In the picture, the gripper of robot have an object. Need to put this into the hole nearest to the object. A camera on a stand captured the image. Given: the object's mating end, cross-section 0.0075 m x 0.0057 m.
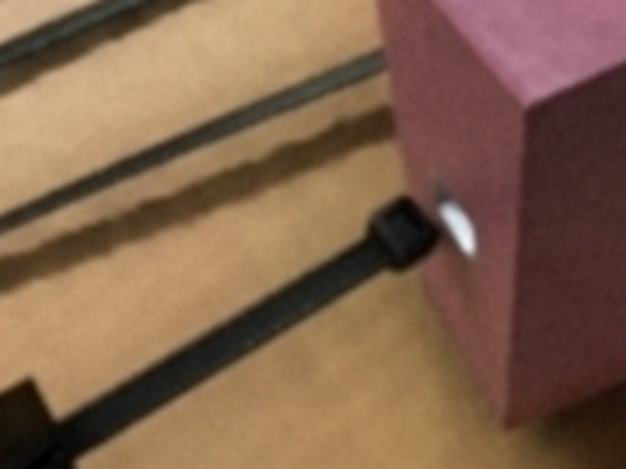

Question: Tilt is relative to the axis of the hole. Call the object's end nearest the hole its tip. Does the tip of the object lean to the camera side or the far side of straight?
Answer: It leans to the far side, by 8°.
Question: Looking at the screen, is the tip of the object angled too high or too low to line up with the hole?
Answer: Too high
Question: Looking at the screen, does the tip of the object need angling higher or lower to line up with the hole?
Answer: Lower
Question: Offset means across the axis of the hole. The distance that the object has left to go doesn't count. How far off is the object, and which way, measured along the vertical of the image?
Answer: 0.8 mm toward the top
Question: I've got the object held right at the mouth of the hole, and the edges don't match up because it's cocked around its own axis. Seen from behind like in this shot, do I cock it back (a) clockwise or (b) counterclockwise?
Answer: b
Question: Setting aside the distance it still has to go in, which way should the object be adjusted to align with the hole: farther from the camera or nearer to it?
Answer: Nearer
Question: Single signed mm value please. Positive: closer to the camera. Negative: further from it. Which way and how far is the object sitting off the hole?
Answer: -7.6
